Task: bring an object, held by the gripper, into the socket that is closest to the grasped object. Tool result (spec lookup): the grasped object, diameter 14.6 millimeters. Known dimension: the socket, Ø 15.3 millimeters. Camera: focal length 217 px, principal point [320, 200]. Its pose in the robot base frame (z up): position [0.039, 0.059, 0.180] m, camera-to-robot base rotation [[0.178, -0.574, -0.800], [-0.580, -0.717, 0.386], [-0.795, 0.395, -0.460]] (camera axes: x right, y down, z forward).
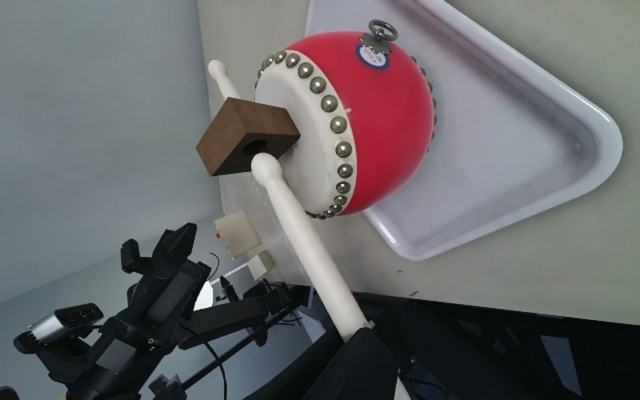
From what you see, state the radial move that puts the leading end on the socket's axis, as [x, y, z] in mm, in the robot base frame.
[-4.4, 1.6, -1.7]

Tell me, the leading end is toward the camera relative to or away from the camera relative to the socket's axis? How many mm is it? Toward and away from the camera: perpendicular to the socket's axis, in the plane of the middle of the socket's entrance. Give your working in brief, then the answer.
Leading end at [258, 154], socket at [254, 147]
Gap along the axis ≈ 6.5 mm
Pushed straight in, it lands at [252, 144]
Its miss has a component of 4.1 px toward the camera
Scale that way ≈ 0.83 px/mm
Offset = 4.1 / 0.83 = 4.9 mm
So: toward, 4.9 mm

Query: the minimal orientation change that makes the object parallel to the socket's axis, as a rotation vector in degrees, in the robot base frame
[0, 0, -1]

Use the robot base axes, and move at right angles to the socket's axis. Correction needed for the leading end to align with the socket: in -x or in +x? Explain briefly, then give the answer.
Move right ≈ 0.1 mm, along [0.31, -0.11, -0.95]
Move away from the camera ≈ 5.0 mm, along [-0.89, 0.32, -0.32]
x: 0.1 × 0.31 + 5.0 × -0.89 = -4.4 mm
So: -x

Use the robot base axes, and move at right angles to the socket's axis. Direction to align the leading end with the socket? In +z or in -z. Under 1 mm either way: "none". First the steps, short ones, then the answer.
Move right ≈ 0.1 mm, along [0.31, -0.11, -0.95]
Move away from the camera ≈ 5.0 mm, along [-0.89, 0.32, -0.32]
z: 0.1 × -0.95 + 5.0 × -0.32 = -1.7 mm
So: -z

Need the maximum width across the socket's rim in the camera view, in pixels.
28 px

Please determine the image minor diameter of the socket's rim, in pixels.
12 px

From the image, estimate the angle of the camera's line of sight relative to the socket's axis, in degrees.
65°

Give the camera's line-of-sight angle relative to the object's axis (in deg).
66°

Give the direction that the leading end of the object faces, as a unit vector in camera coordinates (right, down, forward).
[-0.49, -0.86, 0.11]

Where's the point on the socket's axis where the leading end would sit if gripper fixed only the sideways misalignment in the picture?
[260, 157]
